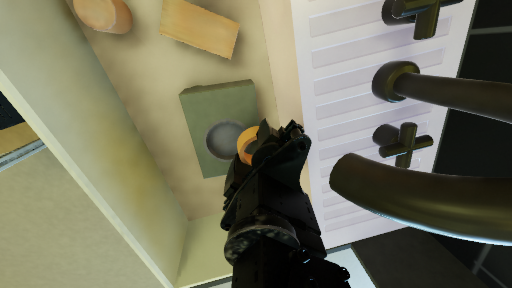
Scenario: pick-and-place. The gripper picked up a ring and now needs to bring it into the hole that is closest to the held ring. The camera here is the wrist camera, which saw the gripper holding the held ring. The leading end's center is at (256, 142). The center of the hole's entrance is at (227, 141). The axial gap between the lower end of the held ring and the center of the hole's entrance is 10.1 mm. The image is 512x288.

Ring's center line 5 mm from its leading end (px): (257, 145)
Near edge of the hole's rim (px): (223, 121)
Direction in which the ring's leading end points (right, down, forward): [-0.22, -0.59, 0.77]
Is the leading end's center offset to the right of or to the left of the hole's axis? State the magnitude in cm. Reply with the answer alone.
Right, 2.92 cm
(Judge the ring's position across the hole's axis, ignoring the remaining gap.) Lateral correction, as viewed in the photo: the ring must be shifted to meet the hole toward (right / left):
Left
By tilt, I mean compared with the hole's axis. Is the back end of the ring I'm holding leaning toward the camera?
No.
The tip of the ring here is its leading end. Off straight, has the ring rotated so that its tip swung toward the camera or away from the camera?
Toward the camera
